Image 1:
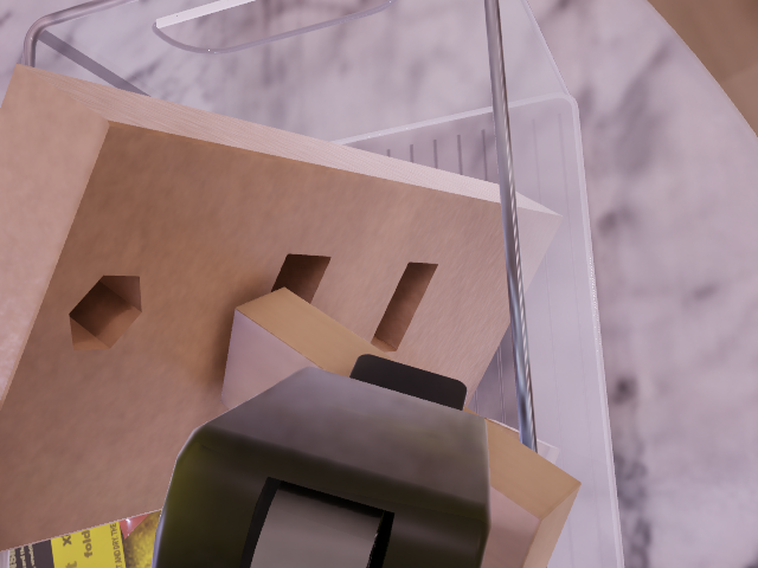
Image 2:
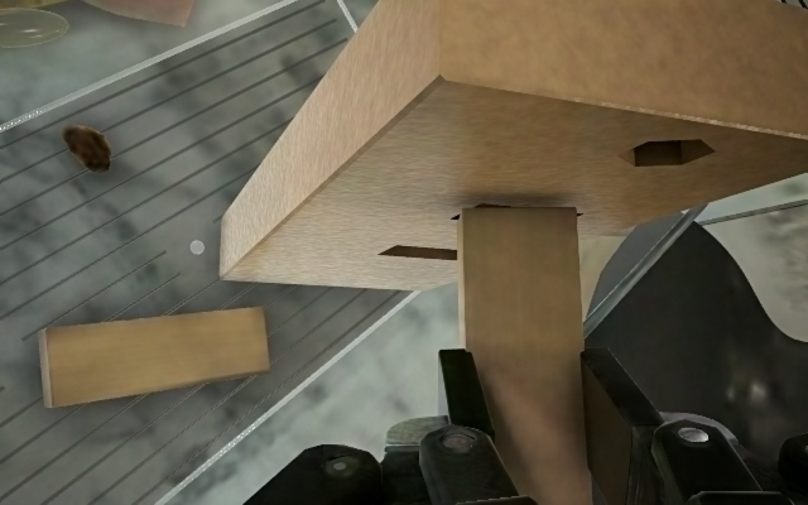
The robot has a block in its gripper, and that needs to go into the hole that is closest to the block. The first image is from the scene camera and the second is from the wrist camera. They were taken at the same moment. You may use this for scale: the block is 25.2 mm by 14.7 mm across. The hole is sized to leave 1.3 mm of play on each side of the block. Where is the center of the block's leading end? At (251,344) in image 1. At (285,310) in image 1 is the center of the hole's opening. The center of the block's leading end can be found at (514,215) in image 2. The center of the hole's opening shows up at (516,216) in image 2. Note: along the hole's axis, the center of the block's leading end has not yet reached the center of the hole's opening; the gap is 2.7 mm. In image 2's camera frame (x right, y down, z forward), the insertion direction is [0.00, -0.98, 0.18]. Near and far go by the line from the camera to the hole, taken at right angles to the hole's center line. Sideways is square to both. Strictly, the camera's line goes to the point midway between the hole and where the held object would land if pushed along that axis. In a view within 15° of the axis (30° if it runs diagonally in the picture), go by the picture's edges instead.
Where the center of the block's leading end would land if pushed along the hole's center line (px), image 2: (514,203)
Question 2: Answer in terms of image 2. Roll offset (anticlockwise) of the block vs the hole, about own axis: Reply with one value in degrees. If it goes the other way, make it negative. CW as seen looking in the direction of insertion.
20
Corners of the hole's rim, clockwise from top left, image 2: (449,219), (481,203), (584,213), (546,228)
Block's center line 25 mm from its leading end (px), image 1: (336,405)
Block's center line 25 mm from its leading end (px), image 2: (518,324)
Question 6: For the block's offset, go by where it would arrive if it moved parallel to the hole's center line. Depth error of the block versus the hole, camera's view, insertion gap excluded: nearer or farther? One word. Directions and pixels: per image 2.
nearer
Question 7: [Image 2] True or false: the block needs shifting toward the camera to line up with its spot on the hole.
False
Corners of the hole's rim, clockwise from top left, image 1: (287,253), (331,256), (284,361), (238,365)
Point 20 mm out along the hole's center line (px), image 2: (518,297)
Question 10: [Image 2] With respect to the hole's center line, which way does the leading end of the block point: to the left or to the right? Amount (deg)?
1 degree left
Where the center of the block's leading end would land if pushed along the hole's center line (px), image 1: (243,338)
